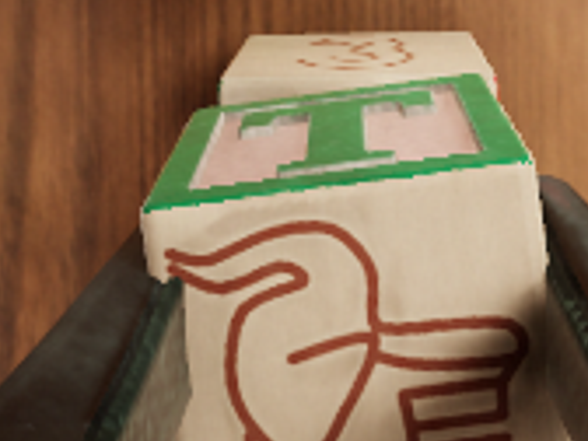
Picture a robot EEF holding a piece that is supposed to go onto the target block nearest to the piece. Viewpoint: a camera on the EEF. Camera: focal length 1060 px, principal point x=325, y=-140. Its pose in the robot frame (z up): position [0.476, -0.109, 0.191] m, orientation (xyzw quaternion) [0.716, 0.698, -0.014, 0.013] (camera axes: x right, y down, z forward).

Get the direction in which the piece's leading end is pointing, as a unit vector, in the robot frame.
[-0.02, -0.02, -1.00]
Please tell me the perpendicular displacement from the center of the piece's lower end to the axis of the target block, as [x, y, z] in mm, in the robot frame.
[0.1, 0.3, 0.0]
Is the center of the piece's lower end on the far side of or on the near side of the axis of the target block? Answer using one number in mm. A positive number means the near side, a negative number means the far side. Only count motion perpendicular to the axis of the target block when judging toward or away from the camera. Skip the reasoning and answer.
0
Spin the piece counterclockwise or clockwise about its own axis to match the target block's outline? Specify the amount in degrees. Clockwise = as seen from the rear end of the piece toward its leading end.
clockwise, 6 degrees
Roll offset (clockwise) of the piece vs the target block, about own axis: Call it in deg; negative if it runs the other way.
-6
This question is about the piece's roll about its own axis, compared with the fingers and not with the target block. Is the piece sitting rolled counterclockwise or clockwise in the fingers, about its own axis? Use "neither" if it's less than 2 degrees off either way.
counterclockwise
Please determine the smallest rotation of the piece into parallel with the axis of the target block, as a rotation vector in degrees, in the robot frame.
[1, -1, 0]
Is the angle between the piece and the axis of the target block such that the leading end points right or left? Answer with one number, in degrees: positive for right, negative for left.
-1
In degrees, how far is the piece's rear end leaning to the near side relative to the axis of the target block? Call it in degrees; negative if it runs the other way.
-1
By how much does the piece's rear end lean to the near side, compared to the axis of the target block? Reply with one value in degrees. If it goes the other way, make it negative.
-1
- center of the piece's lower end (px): x=356, y=235
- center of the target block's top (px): x=360, y=216
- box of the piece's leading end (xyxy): [192, 69, 521, 399]
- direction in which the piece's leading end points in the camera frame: [0.01, -0.02, 1.00]
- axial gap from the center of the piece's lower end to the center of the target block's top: 6 mm
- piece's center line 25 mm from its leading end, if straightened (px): x=354, y=349
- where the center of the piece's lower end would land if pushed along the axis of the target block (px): x=357, y=215
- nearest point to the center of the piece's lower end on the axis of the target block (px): x=359, y=236
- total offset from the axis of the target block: 0 mm
